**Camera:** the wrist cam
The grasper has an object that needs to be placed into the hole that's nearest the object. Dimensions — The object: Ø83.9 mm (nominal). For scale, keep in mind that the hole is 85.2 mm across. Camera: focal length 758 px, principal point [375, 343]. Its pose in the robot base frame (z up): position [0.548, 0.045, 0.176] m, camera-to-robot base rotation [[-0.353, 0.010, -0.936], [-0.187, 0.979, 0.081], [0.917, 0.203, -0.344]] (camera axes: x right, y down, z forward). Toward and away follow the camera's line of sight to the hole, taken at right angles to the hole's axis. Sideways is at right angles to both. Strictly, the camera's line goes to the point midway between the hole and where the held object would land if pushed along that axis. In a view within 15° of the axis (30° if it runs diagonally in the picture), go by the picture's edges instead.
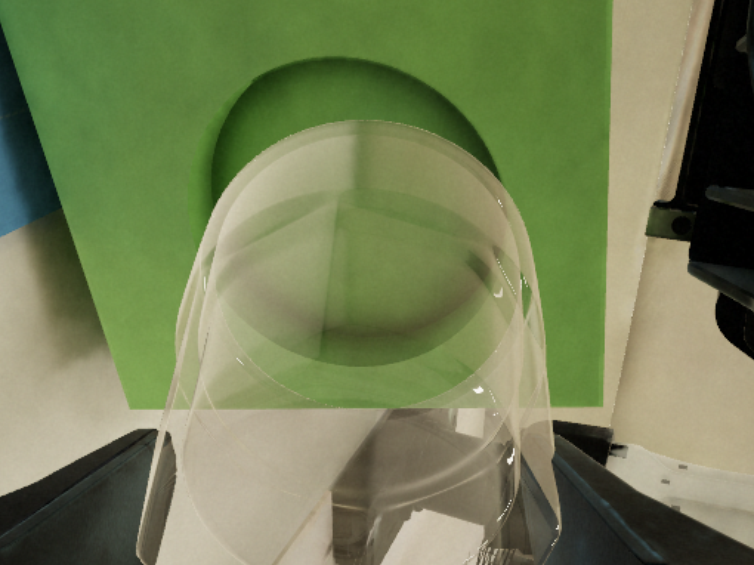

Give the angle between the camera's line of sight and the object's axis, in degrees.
26°
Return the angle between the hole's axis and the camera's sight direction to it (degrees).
25°
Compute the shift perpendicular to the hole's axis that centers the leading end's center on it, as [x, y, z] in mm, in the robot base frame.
[6.6, -8.6, -8.1]
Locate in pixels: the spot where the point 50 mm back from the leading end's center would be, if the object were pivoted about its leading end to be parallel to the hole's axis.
[321, 390]
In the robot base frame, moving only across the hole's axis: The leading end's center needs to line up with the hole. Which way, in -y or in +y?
-y
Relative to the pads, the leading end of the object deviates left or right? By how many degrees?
0°
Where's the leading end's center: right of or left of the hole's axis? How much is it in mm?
right, 12.0 mm
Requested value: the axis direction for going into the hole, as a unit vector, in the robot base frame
[-0.86, -0.44, -0.24]
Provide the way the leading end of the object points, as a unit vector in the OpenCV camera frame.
[0.03, -0.51, 0.86]
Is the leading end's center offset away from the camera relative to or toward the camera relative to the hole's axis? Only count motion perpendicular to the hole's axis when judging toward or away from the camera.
away
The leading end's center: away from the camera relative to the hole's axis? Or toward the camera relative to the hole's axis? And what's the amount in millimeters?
away, 6.2 mm
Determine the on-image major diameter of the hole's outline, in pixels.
329 px
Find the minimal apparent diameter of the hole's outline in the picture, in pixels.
299 px
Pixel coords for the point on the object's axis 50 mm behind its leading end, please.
[357, 394]
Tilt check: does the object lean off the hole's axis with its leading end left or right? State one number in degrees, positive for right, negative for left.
-8
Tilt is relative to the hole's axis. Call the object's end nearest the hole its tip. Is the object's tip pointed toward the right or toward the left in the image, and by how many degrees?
Toward the left, 8°
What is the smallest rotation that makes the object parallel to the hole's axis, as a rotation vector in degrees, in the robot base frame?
[-4, 7, 0]
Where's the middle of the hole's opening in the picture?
[342, 227]
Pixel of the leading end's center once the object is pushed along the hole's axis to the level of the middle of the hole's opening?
[373, 267]
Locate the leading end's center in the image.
[366, 284]
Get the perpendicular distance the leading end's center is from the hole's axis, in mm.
13.5 mm
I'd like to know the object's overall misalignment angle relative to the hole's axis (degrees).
8°
